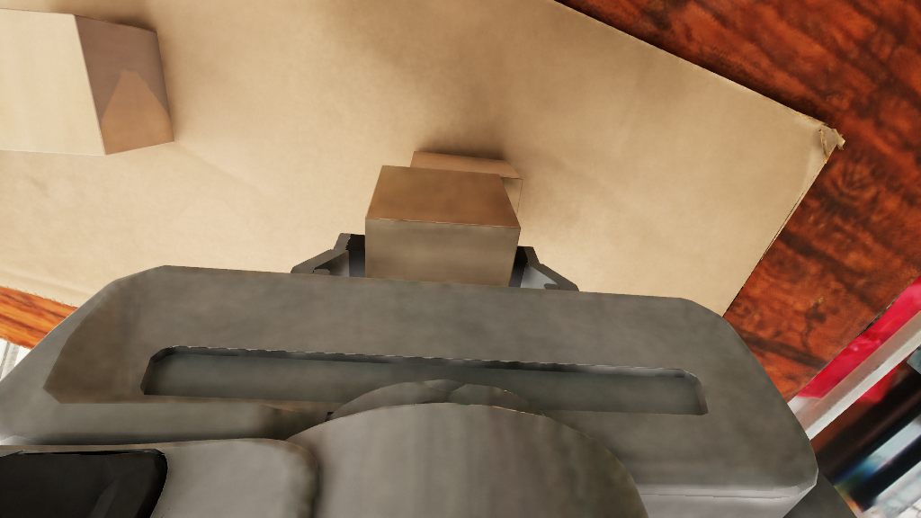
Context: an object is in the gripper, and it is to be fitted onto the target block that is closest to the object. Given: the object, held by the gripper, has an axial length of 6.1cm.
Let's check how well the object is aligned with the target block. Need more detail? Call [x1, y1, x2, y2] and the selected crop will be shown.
[250, 10, 550, 310]
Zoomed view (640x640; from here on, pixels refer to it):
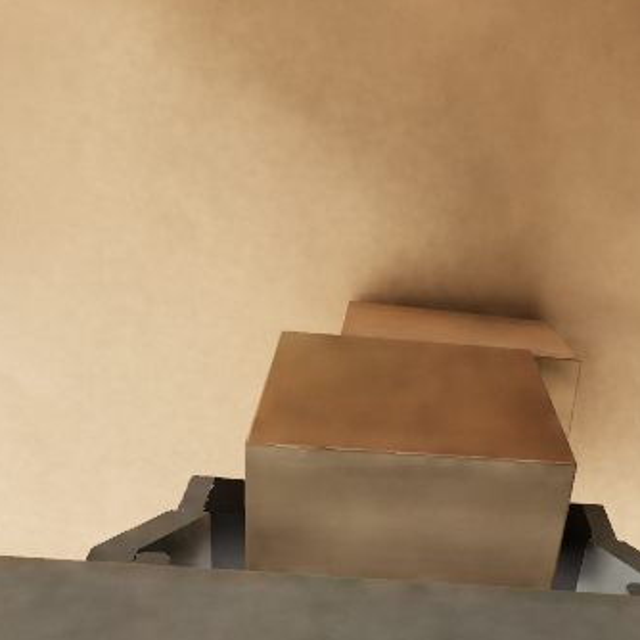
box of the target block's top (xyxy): [322, 333, 583, 575]
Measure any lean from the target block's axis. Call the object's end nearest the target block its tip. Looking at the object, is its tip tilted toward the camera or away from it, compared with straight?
toward
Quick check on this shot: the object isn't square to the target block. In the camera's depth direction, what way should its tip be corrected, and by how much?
Away from the camera, 9°
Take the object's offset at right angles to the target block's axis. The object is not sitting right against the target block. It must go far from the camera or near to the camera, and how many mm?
Far from the camera, by 5.5 mm.
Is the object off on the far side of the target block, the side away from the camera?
No
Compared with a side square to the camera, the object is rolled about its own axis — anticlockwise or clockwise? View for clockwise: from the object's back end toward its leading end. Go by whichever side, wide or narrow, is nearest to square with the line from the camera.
clockwise
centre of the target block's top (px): (448, 461)
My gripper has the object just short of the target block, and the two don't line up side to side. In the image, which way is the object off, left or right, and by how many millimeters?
Left, 12.6 mm
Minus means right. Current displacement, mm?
12.6 mm
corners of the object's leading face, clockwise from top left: (280, 327), (531, 349), (496, 561), (276, 547)
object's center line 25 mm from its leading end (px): (398, 502)
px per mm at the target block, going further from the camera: 3.7
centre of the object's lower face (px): (397, 453)
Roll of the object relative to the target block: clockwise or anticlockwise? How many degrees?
anticlockwise, 1°
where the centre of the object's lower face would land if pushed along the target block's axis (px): (397, 447)
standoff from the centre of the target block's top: 5.5 mm
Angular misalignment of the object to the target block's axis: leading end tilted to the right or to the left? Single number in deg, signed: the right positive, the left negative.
1
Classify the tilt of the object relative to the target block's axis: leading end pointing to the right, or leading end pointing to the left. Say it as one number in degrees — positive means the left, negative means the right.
-1
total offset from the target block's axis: 13.7 mm
